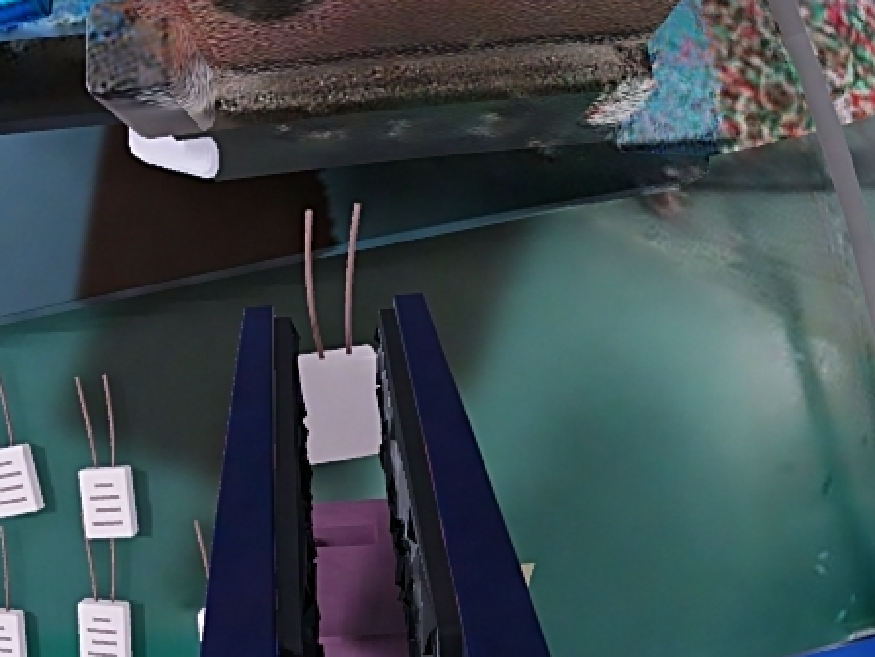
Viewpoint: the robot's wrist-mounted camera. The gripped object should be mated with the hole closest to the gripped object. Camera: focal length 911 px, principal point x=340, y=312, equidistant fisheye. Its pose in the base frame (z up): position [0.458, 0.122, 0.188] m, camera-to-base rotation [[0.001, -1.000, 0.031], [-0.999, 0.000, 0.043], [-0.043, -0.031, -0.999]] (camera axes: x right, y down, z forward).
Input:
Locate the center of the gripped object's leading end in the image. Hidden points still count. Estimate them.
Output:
x=343, y=452

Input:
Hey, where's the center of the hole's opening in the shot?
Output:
x=339, y=536

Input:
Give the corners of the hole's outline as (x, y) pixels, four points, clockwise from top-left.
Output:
x=302, y=528, x=376, y=523, x=377, y=543, x=300, y=548

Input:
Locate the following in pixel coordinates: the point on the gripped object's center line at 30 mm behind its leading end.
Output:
x=325, y=241

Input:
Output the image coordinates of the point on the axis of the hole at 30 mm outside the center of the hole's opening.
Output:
x=320, y=351

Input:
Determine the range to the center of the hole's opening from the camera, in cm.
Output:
13.8 cm

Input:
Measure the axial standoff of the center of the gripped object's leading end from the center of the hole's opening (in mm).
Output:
17 mm

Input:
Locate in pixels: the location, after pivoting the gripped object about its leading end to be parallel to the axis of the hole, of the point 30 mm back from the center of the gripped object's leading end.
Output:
x=323, y=240

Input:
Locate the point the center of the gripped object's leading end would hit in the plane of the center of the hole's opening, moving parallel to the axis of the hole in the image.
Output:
x=352, y=552

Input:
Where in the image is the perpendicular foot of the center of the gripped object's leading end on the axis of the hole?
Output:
x=329, y=438

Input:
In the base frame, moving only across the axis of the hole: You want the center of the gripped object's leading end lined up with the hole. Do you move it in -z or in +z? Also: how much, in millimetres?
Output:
-z, 4 mm

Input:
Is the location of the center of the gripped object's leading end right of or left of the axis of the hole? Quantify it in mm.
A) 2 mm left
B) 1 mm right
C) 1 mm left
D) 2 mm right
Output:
D

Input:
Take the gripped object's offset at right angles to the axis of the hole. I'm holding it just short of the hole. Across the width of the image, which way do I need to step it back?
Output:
To the left.

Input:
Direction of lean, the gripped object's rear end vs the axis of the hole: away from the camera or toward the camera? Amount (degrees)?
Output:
Toward, 1.4 degrees

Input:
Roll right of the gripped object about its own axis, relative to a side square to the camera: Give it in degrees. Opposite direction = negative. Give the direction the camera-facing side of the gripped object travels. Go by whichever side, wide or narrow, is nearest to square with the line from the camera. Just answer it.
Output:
10.3

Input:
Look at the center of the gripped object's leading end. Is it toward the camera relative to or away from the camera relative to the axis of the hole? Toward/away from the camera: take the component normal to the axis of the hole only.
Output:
Toward

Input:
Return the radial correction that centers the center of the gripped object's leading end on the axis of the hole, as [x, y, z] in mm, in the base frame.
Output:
[1.5, 2.1, -4.3]

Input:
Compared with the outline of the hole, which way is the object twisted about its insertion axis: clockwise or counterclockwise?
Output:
It's twisted counterclockwise.

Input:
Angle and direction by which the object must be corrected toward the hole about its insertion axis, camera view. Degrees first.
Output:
13.0° clockwise

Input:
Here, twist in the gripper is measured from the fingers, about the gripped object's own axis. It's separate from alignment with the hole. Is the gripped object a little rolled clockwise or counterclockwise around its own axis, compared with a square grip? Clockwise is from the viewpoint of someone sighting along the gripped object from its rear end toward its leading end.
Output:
Counterclockwise

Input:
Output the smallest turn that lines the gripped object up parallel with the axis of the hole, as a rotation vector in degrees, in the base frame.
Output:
[0, 1, 1]

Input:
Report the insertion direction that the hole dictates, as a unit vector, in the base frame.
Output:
[-0.93, -0.07, -0.36]
